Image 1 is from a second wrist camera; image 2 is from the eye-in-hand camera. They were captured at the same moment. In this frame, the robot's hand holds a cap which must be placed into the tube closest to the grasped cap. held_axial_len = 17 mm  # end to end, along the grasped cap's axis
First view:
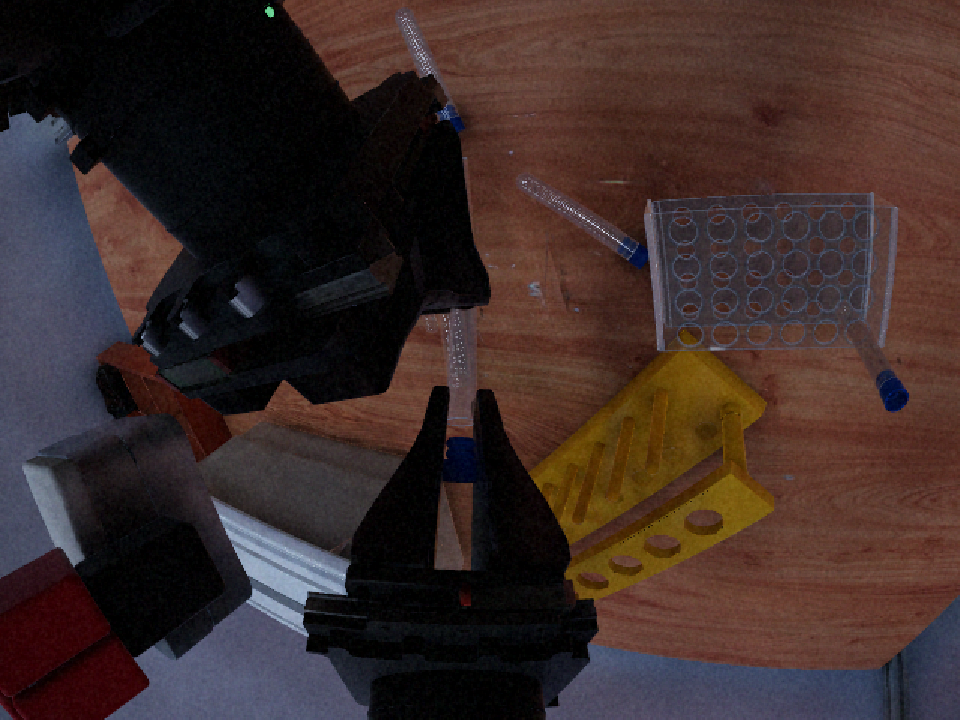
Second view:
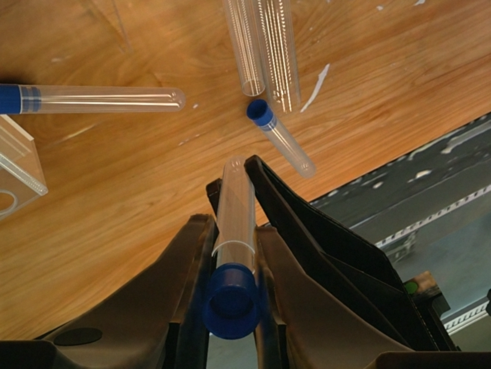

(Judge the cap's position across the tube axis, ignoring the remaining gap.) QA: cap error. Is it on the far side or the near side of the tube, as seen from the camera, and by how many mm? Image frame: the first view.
Near side, 1.6 mm
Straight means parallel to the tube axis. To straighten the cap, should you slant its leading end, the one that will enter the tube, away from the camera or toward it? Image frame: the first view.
away
